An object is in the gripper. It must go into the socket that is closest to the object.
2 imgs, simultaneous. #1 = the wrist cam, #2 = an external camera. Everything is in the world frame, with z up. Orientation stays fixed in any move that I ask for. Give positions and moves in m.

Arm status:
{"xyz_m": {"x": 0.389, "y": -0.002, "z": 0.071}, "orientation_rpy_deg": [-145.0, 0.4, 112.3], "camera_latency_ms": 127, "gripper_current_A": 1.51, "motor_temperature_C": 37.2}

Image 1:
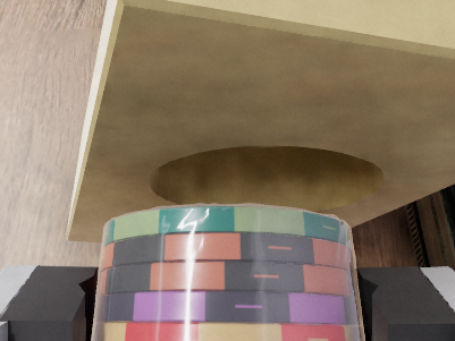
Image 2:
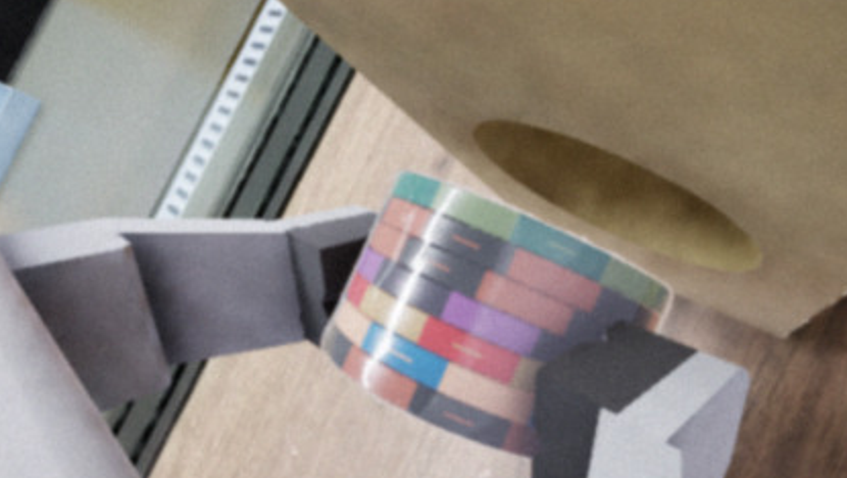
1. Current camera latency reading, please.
127 ms
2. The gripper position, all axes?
{"x": 0.389, "y": -0.002, "z": 0.071}
